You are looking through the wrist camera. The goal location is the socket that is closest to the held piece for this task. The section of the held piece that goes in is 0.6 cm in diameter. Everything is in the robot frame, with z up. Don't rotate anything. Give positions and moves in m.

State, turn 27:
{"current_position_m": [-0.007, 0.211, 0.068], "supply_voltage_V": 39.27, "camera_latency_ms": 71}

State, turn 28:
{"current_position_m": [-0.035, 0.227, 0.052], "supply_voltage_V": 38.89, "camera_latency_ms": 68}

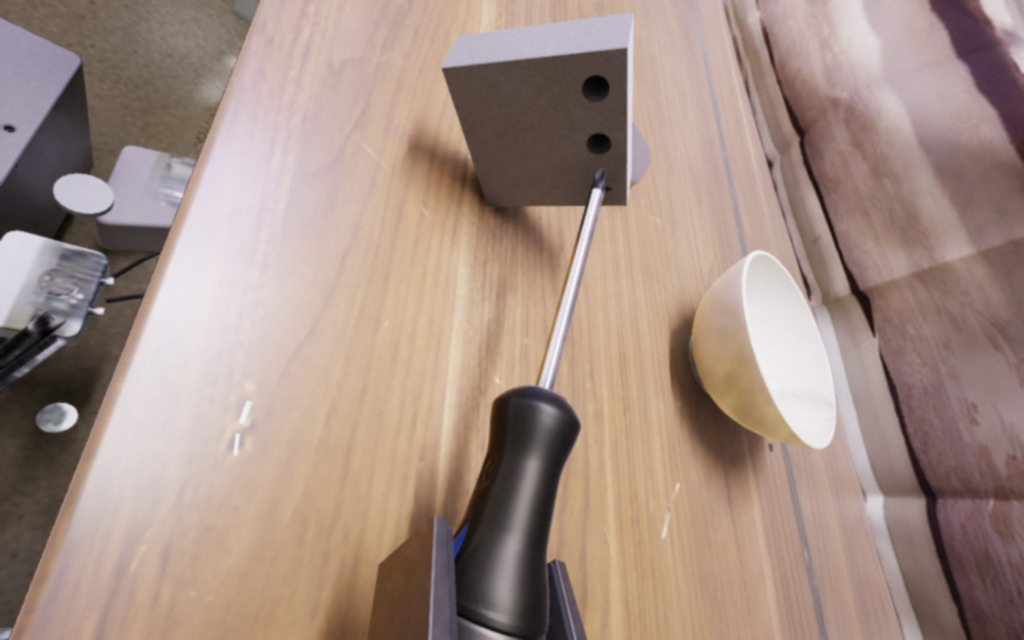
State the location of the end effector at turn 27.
[-0.007, 0.211, 0.068]
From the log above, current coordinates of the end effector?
[-0.035, 0.227, 0.052]
